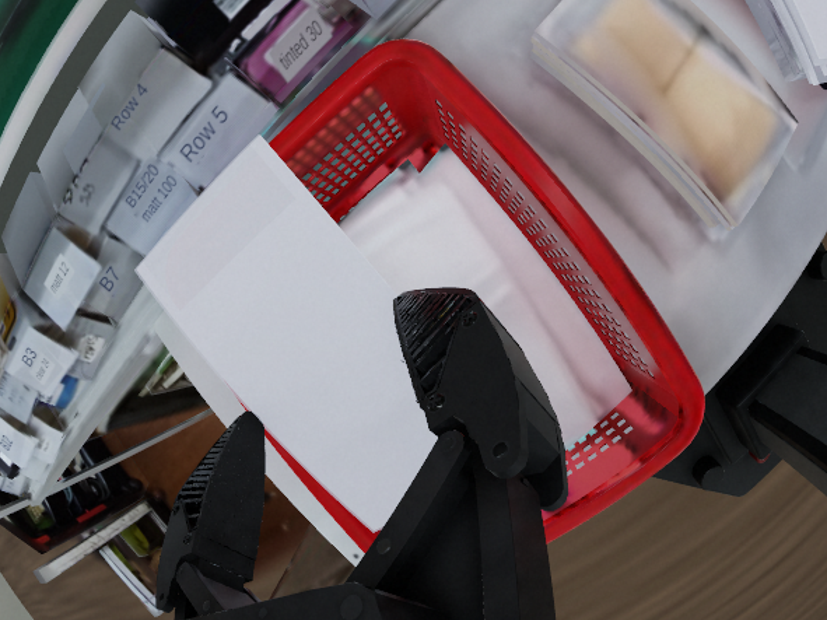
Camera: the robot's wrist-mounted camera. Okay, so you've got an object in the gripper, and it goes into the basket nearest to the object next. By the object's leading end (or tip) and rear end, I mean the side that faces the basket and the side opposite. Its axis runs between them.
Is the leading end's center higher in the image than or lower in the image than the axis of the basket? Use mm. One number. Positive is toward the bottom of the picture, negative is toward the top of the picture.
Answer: 3.4
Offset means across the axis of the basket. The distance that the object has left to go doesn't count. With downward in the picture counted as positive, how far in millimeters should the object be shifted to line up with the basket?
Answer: -3.4 mm
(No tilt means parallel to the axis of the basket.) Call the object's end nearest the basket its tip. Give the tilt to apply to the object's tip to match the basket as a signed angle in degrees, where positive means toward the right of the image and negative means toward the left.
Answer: +7.7°
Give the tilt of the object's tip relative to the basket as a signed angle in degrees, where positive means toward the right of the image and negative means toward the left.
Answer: -7.7°
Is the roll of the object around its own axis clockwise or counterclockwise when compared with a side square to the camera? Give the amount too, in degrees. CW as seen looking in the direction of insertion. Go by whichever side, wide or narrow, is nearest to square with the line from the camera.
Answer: clockwise, 19.7°
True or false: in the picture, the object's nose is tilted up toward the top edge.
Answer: True
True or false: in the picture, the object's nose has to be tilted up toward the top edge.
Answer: False
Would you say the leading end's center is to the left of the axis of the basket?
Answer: yes
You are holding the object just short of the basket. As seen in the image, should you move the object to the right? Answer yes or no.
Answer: Yes
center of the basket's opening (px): (421, 352)
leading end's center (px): (322, 364)
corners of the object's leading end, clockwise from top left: (260, 134), (525, 446), (373, 530), (136, 269)
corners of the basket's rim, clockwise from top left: (176, 270), (402, 49), (696, 419), (419, 586)
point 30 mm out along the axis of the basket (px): (409, 371)
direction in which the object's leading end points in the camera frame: [0.19, -0.15, 0.97]
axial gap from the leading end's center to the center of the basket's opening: 18.8 mm
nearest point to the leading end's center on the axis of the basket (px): (414, 363)
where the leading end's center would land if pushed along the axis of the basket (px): (337, 353)
